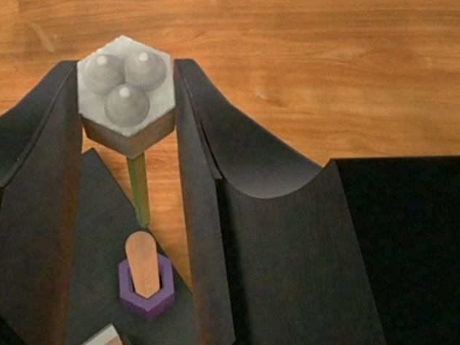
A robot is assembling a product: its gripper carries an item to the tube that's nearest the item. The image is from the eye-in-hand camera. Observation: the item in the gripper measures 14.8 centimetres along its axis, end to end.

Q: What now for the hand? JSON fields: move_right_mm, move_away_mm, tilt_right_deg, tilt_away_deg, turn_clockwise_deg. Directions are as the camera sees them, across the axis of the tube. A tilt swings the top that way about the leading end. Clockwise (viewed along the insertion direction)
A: {"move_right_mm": -2.8, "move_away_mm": -2.2, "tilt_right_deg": 0, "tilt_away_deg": 7, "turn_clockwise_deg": 0}

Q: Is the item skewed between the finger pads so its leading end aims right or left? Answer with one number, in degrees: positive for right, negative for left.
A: -0.2
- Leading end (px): (144, 222)
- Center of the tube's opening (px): (140, 246)
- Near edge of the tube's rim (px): (142, 259)
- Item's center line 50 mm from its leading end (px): (140, 191)
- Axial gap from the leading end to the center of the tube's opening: 24 mm
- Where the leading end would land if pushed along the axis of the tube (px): (146, 240)
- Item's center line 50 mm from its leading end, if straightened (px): (137, 173)
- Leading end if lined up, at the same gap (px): (137, 229)
